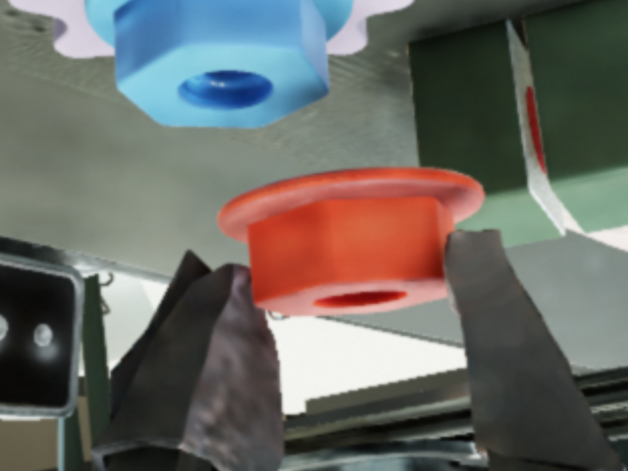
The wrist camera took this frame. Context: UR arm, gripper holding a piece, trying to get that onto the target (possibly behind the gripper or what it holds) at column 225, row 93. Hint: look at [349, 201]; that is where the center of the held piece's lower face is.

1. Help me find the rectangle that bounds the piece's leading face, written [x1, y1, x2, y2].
[217, 163, 482, 231]
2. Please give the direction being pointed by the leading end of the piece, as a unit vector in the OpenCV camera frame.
[-0.10, -0.97, 0.20]
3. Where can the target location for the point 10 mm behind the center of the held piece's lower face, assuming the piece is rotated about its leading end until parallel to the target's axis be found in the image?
[356, 275]
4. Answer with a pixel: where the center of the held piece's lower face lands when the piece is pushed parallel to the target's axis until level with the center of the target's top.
[341, 105]
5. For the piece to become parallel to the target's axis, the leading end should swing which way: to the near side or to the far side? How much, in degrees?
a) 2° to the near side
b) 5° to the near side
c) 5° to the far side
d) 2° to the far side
c
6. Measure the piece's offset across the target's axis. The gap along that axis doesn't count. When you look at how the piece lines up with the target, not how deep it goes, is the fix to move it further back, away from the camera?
No
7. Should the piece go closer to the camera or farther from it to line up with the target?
Closer
